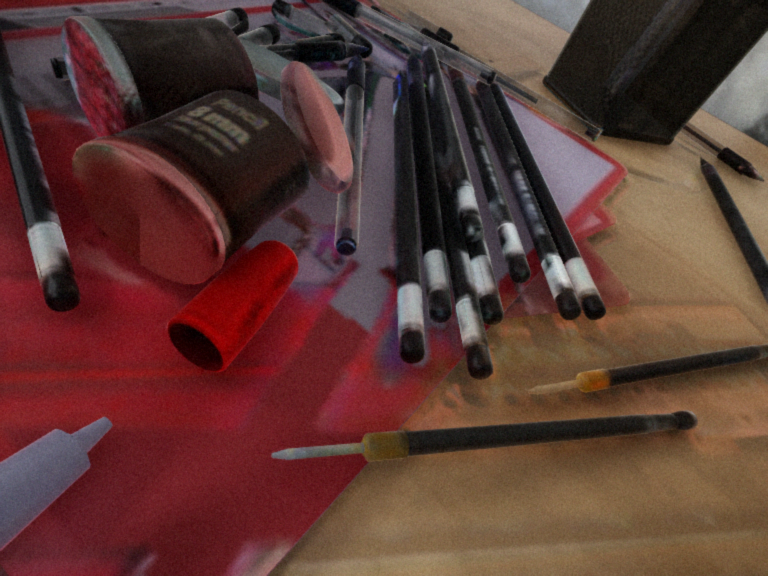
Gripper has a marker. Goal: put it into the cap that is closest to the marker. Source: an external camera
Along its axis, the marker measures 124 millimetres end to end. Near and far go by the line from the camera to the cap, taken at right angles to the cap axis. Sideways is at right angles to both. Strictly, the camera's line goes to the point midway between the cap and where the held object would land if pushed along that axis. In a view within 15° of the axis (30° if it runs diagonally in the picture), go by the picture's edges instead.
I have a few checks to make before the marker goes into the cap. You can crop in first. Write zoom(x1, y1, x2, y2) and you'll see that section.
zoom(0, 250, 300, 550)
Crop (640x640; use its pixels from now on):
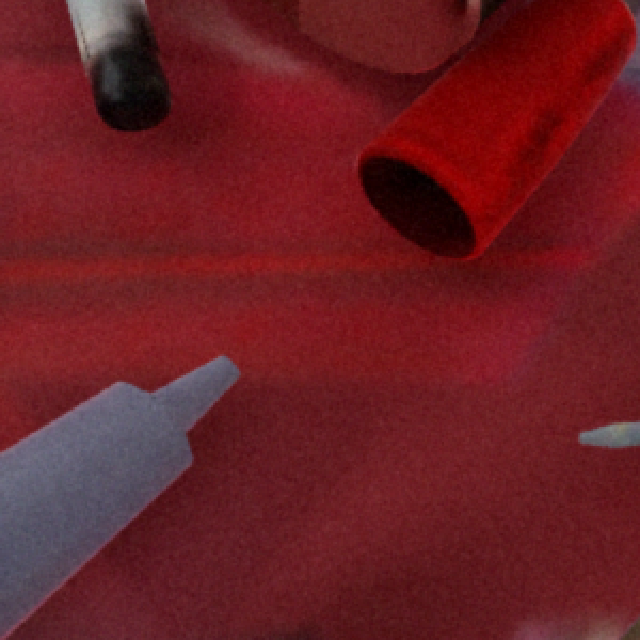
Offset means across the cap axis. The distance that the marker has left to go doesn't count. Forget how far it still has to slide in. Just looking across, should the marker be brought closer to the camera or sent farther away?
farther away
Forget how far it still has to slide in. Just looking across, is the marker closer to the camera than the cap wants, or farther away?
closer
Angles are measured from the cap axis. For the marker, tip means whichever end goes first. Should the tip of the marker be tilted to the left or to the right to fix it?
The tip should be tilted to the left.
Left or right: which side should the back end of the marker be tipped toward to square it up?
Right
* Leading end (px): (230, 366)
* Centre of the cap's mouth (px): (417, 208)
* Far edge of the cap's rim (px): (396, 228)
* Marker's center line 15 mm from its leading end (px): (51, 500)
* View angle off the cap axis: 64°
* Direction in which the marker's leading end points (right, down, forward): [0.50, -0.48, 0.72]
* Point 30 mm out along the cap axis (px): (178, 454)
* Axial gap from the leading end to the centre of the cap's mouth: 22.9 mm
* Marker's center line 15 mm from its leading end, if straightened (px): (76, 522)
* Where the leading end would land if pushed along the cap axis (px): (408, 187)
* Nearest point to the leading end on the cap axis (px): (244, 386)
